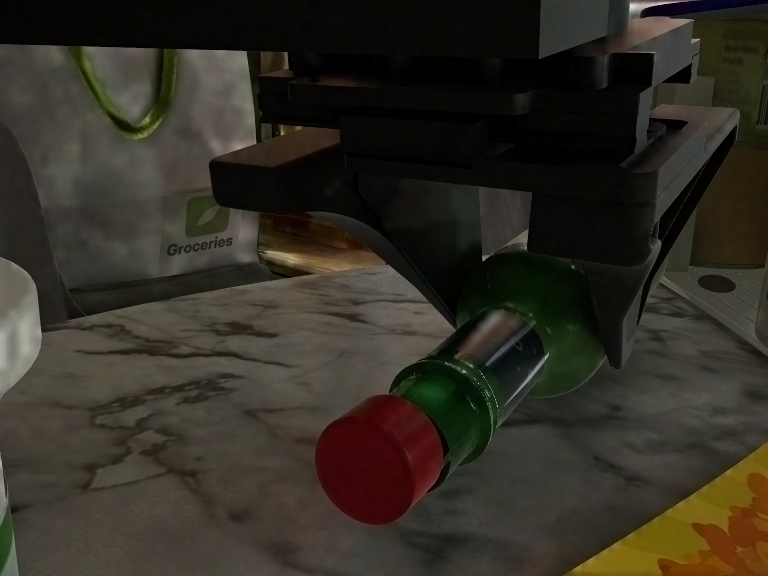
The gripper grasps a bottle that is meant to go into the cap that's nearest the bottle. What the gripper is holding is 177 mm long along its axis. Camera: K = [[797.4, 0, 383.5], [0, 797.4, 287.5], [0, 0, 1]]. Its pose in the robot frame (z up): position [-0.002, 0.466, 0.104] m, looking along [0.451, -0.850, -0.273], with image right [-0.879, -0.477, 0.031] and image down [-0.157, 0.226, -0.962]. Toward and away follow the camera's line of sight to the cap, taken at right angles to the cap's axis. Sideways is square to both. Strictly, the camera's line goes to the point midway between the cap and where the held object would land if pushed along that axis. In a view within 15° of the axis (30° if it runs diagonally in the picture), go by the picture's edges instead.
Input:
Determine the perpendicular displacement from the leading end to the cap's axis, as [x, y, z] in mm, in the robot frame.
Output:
[0.6, 0.0, 2.1]
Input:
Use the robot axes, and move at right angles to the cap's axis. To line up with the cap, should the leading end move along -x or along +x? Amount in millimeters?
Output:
1 mm +x
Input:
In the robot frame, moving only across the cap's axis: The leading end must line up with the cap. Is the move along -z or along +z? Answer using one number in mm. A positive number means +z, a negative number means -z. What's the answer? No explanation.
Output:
+2
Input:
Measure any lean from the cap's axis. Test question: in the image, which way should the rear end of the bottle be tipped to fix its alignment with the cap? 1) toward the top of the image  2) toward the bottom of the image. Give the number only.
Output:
2
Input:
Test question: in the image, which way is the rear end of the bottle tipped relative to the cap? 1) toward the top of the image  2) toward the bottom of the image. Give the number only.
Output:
1
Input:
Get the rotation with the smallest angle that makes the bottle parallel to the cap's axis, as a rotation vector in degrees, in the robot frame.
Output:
[4, 0, 1]
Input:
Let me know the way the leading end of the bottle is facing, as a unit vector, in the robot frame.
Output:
[0.01, 1.00, -0.07]
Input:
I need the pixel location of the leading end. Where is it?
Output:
(404, 448)
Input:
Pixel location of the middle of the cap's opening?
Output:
(393, 445)
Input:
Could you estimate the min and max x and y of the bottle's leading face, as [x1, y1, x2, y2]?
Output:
[360, 401, 450, 493]
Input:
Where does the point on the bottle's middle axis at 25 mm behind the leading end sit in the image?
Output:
(451, 401)
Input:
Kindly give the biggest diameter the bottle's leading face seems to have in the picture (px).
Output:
103
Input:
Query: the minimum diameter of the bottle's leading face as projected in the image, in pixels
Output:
77
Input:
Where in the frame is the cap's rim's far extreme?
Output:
(362, 472)
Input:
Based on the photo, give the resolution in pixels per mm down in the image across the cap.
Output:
4.7
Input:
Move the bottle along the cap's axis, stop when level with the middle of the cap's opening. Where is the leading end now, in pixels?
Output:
(395, 455)
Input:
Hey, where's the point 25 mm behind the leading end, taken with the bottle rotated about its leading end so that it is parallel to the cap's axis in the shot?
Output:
(450, 407)
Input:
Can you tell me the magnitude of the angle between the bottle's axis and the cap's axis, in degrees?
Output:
4.3
